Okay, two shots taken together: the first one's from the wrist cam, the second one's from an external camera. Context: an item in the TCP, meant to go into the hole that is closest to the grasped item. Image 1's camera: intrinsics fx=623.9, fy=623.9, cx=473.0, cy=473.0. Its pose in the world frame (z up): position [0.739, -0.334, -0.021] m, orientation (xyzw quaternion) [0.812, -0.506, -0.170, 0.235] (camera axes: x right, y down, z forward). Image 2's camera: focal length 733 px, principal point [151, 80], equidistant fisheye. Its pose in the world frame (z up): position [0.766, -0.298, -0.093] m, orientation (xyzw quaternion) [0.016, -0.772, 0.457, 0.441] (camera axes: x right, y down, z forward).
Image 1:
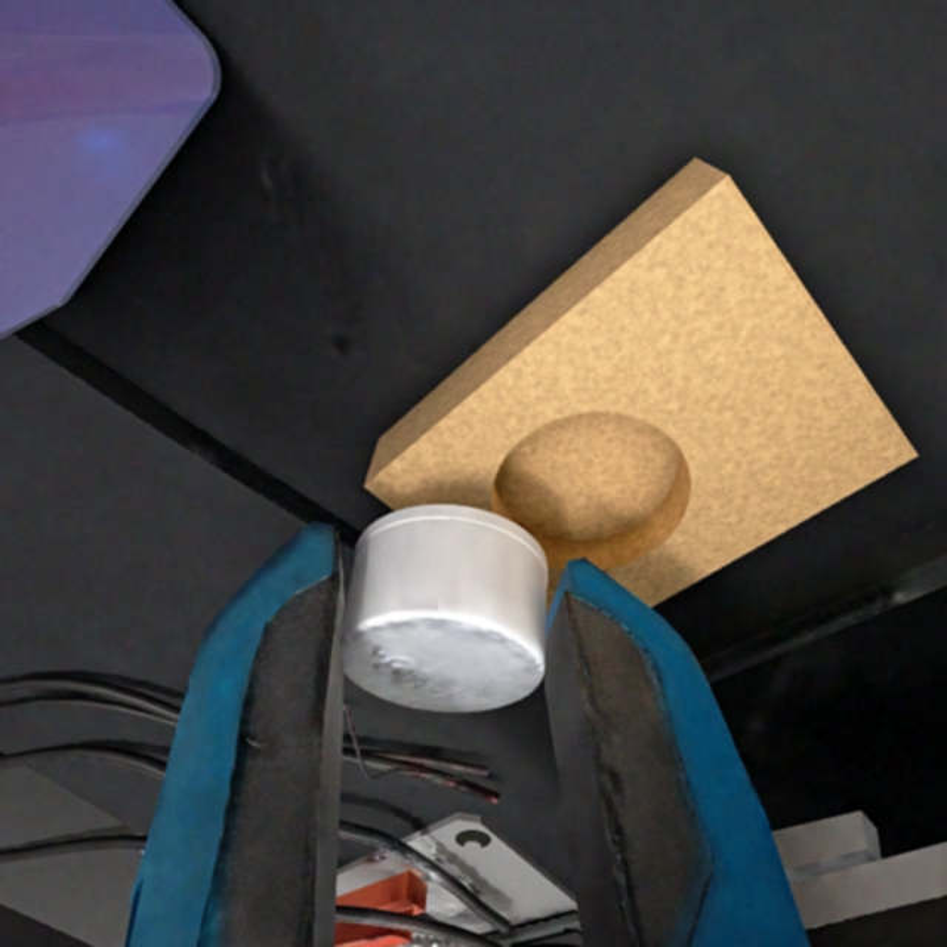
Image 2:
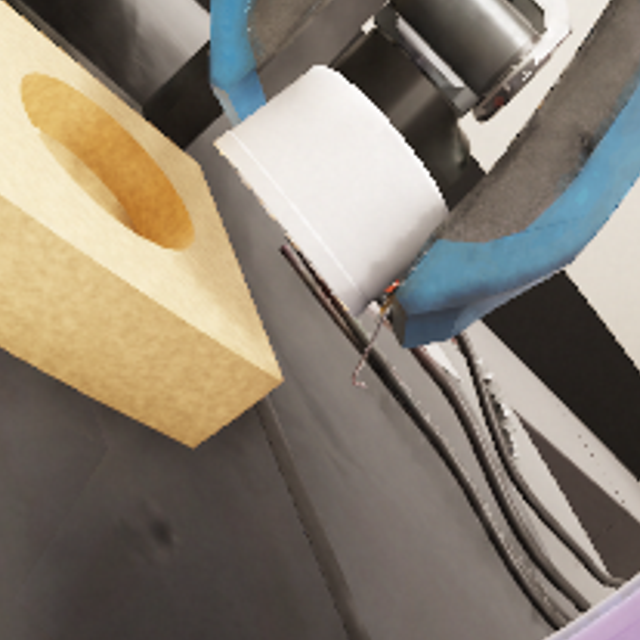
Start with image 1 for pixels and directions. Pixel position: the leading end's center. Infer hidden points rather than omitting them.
[450, 566]

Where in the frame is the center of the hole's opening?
[589, 498]

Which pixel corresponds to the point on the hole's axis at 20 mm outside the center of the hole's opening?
[602, 558]

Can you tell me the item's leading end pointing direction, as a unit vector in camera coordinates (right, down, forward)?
[0.07, -0.72, 0.69]

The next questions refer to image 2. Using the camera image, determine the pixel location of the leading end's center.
[284, 231]

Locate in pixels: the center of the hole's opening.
[110, 158]

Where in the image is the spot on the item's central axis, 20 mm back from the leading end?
[369, 160]

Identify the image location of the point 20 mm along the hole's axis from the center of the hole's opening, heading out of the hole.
[187, 82]

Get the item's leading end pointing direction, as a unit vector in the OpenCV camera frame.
[-0.78, 0.62, 0.00]

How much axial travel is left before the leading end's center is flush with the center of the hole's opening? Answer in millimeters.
14.1 mm

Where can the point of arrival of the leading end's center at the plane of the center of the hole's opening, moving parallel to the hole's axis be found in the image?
[227, 281]

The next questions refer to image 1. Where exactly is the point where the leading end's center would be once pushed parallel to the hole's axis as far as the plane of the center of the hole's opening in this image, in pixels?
[455, 525]

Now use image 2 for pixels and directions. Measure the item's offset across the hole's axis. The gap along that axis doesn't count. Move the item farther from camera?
No

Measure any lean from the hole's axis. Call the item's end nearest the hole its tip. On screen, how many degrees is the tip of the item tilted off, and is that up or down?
5°, up

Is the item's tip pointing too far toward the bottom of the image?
No

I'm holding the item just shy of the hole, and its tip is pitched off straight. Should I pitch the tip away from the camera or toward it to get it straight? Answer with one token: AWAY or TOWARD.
AWAY

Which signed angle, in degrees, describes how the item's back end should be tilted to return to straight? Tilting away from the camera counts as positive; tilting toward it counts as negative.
-12°

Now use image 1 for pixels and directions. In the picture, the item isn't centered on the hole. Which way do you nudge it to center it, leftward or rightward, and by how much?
Rightward, 30.6 mm

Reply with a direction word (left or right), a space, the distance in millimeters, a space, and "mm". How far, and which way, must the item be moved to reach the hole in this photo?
right 30.6 mm

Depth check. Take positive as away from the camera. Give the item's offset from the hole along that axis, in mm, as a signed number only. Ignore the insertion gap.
+6.1

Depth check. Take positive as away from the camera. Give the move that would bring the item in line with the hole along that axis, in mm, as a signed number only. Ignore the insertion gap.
-6.1

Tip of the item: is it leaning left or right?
Right.
